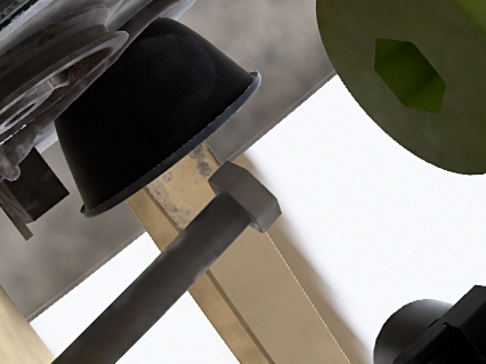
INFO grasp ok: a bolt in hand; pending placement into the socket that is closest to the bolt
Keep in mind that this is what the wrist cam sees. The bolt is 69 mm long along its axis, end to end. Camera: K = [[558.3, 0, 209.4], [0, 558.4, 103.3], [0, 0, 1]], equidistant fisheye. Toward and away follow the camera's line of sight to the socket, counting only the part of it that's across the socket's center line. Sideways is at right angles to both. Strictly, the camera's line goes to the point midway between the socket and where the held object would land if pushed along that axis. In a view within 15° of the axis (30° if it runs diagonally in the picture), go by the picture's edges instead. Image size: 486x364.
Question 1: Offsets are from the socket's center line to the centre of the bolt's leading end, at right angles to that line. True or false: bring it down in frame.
True
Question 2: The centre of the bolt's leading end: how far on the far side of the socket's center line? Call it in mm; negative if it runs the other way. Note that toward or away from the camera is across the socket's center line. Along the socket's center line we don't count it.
+2
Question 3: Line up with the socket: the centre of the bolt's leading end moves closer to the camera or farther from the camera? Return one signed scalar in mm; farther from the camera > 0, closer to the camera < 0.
-2
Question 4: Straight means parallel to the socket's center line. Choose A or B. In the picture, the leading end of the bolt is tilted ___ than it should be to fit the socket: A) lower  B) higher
B
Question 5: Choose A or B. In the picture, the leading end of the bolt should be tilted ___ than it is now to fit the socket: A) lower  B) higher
A
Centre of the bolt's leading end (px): (253, 187)
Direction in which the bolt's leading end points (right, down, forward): [0.68, -0.68, 0.27]
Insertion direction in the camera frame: [0.76, -0.60, 0.25]
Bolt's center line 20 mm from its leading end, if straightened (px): (142, 278)
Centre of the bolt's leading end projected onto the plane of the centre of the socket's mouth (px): (389, 67)
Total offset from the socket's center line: 4 mm
